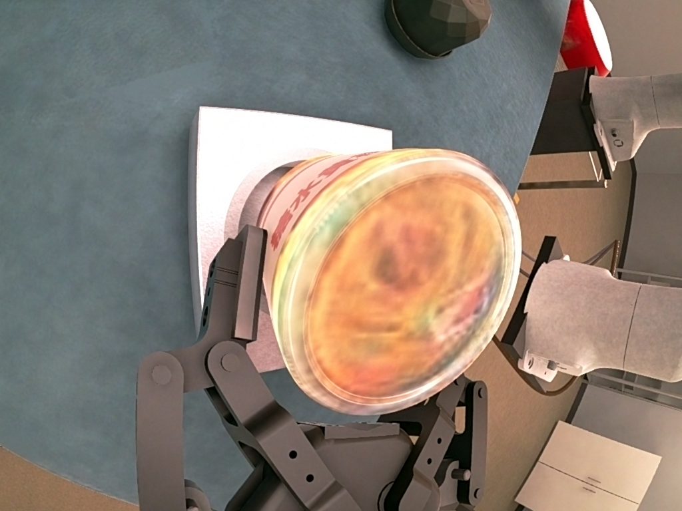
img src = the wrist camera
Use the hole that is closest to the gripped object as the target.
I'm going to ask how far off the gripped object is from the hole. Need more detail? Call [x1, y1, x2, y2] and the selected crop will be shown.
[160, 10, 540, 390]
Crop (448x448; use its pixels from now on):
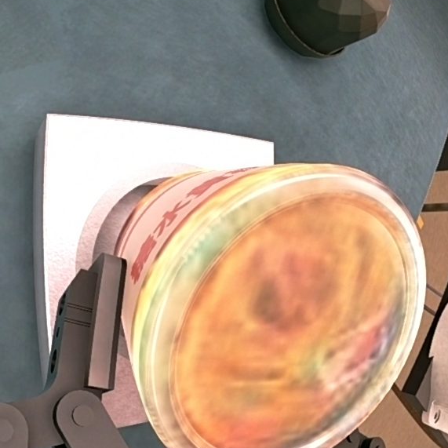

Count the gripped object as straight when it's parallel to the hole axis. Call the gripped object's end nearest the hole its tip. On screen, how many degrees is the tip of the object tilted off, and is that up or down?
14°, up

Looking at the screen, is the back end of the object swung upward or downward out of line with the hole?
downward

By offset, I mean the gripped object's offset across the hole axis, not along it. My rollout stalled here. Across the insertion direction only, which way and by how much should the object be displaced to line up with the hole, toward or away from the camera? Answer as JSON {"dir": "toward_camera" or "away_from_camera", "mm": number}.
{"dir": "away_from_camera", "mm": 7}

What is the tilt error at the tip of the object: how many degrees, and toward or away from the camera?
5° away from the camera

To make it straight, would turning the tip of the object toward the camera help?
Yes

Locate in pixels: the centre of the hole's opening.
(179, 266)

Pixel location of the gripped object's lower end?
(206, 265)

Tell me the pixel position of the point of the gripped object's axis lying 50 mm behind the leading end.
(276, 317)

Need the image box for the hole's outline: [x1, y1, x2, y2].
[91, 177, 250, 353]

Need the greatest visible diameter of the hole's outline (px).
178 px

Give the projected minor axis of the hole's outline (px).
158 px

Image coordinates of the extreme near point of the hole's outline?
(92, 257)

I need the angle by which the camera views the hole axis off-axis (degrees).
27°

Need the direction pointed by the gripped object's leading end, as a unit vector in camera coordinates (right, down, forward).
[-0.41, -0.34, 0.85]

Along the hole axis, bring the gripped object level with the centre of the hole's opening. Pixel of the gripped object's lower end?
(165, 261)

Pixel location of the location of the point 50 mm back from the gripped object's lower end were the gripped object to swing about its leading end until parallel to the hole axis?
(298, 275)
